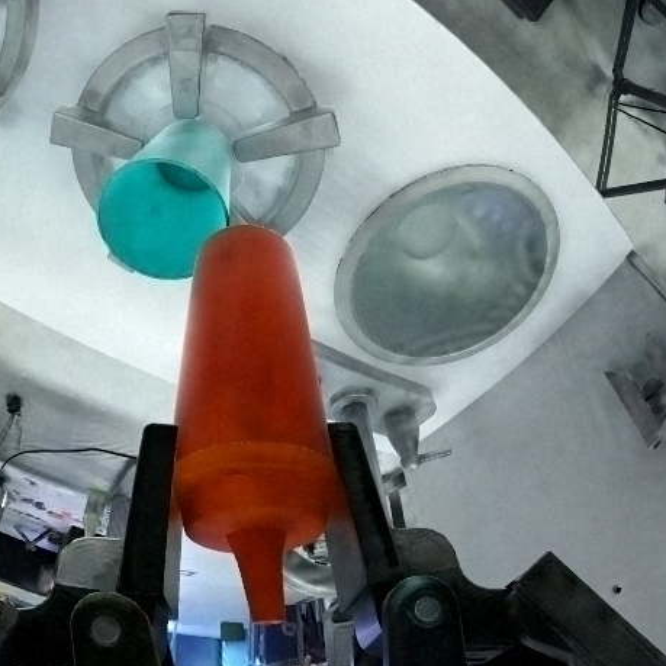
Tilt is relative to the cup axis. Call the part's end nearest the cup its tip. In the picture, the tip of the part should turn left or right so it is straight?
right
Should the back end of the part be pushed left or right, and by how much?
Left, 2°
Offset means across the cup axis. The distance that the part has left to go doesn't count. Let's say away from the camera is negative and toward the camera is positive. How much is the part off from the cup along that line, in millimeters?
-4.6 mm
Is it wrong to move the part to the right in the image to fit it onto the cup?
Yes
